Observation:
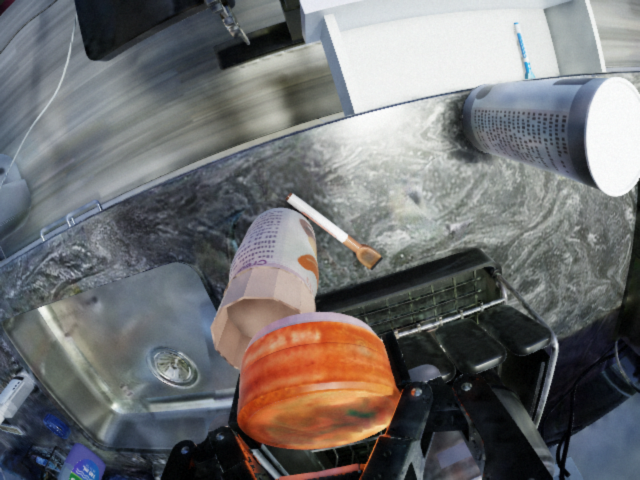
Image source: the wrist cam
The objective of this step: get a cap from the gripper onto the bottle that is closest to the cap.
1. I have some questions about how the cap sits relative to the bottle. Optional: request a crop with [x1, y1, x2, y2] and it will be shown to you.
[70, 110, 440, 480]
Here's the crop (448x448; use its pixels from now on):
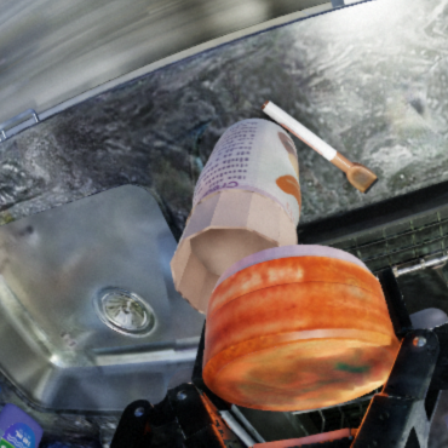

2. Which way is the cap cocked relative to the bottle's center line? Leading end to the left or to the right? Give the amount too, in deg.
left, 7°

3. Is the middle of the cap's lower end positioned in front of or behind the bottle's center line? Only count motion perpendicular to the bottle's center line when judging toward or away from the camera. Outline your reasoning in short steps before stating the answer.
Leading end at (294, 297), bottle at (232, 279)
Gap along the axis ≈ 29.5 mm
Pushed straight on, it lands at (293, 255)
Its miss has a component of 29.7 px toward the viewer
Scale that way ≈ 1.6 px/mm
Offset = 29.7 / 1.6 = 18.6 mm
Final answer: in front

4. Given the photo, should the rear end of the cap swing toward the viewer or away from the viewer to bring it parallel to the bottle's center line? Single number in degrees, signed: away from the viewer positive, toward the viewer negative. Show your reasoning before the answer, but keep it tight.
Leading end at (294, 297)
30 mm back along its center line: (302, 362)
If it were straight, that would be at (295, 352)
The difference has a component of 11.5 px away from the viewer
At about 1.71 px/mm, that's 11.5 / 1.71 = 6.7 mm
Its rear end leans asin(6.7 / 30) = 13° that way, so its leading end points toward the viewer
Final answer: -13

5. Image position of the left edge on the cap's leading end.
(212, 296)

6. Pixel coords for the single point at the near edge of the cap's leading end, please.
(307, 243)

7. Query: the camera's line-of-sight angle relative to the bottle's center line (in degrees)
40°

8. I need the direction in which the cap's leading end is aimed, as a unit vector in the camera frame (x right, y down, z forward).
[-0.12, -0.58, 0.81]
